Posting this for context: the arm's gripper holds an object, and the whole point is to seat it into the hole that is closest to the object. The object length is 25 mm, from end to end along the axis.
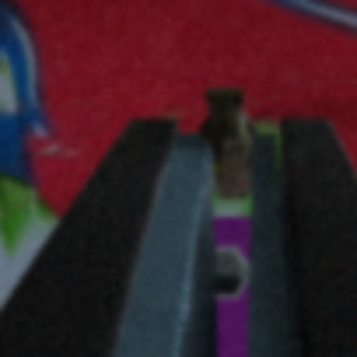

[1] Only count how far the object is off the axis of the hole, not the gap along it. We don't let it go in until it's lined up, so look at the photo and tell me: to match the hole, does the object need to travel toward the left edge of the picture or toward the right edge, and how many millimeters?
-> Toward the left edge, 3 mm

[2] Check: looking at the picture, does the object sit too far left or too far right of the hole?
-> Too far right

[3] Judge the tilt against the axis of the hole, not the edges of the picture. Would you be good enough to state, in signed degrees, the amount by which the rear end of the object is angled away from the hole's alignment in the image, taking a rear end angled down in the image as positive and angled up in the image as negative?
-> +5°

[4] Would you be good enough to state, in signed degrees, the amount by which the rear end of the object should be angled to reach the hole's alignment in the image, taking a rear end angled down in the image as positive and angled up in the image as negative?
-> -5°

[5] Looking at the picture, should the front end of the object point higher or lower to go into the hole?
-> lower

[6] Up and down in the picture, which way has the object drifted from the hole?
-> Up

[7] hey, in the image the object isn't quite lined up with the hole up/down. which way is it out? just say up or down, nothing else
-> up
